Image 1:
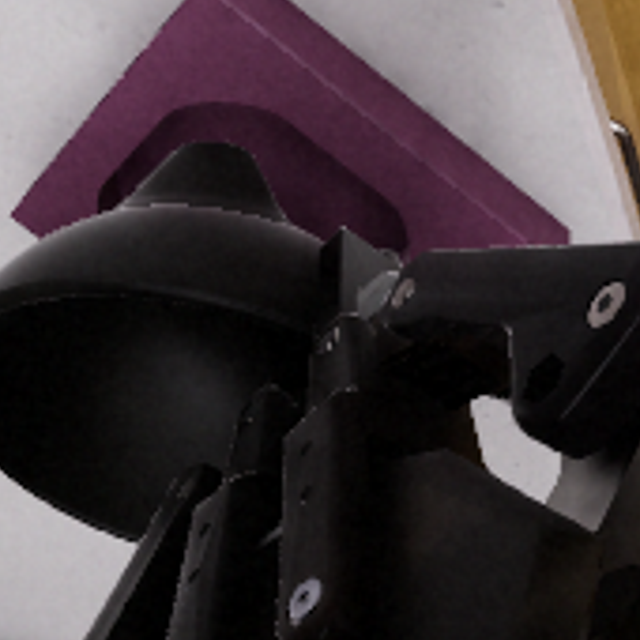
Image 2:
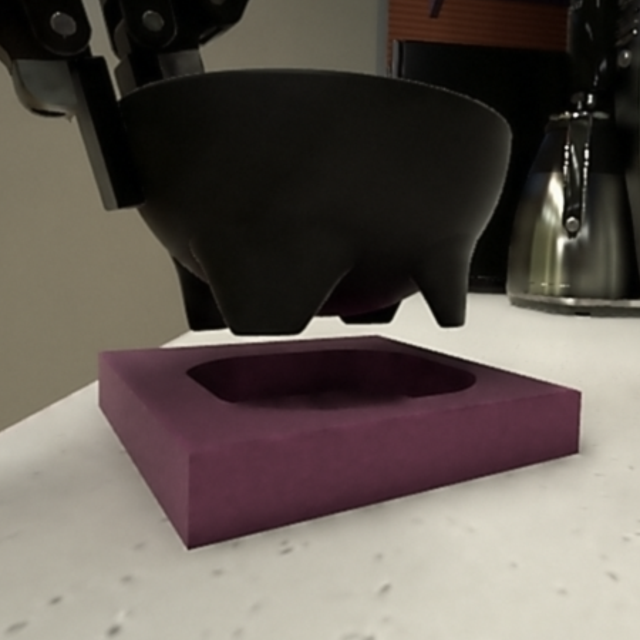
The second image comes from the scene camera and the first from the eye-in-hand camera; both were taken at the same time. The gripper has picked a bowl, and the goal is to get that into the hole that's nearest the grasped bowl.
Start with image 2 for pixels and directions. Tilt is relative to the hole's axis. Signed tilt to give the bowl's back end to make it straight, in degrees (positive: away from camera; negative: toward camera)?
-5.7°

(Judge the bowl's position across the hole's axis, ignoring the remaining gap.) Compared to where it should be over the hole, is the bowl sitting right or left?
left

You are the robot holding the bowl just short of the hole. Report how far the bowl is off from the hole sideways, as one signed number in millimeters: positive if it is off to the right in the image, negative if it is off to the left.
-2.7 mm

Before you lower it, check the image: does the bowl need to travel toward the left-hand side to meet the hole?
No

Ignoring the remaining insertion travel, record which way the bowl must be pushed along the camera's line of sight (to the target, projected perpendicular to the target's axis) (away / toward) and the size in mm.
Away, 2.1 mm

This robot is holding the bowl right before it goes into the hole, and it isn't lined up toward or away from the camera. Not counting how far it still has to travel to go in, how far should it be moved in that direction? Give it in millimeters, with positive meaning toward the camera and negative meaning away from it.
-2.1 mm

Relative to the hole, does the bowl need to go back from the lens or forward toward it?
Back from the lens, 2.1 mm.

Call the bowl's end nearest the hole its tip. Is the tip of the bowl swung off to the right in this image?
Yes.

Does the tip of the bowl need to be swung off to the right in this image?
No.

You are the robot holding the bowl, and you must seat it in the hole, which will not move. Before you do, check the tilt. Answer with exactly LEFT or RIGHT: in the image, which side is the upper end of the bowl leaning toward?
LEFT
